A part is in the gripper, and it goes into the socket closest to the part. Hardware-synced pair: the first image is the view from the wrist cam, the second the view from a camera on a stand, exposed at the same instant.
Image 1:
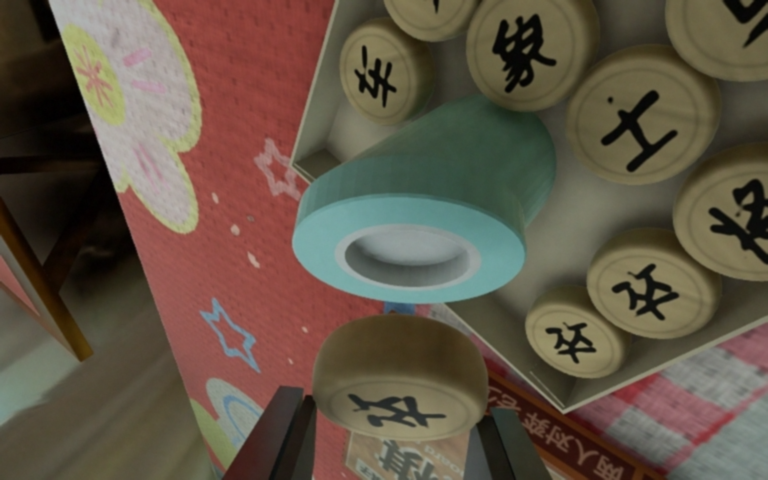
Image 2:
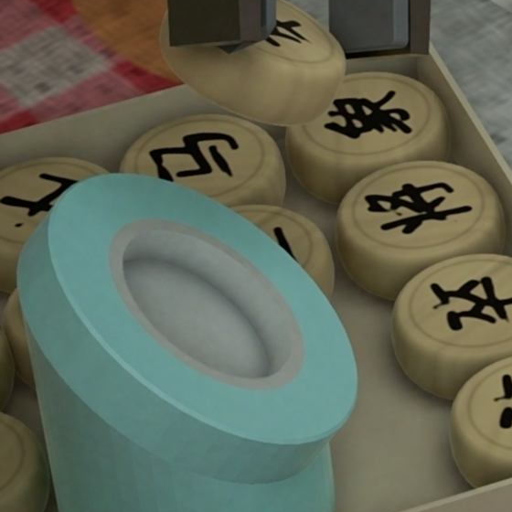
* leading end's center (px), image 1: (401, 351)
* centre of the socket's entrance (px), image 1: (407, 261)
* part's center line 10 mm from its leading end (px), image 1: (397, 407)
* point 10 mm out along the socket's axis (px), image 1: (405, 300)
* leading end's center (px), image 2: (237, 83)
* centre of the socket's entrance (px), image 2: (207, 303)
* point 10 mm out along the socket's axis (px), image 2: (242, 259)
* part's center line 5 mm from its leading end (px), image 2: (250, 55)
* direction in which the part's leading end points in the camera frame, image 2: [-0.43, 0.83, 0.35]
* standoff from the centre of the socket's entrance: 27.7 mm
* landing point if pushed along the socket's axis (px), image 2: (142, 205)
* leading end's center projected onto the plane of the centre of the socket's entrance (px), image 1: (409, 217)

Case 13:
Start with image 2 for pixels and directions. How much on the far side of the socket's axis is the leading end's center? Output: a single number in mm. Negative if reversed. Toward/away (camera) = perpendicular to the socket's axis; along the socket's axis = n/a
+11.0

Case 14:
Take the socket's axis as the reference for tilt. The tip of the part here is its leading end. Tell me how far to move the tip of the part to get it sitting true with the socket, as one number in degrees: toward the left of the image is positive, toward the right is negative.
11°

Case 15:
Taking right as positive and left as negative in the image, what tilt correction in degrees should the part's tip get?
-11°

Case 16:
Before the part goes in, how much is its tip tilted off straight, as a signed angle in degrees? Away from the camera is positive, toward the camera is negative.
-7°

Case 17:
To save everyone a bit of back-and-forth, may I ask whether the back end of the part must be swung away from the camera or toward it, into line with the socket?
Toward

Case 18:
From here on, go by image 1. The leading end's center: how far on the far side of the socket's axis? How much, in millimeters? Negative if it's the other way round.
-20.4

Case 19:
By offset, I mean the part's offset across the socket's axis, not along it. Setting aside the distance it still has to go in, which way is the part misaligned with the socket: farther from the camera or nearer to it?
Nearer
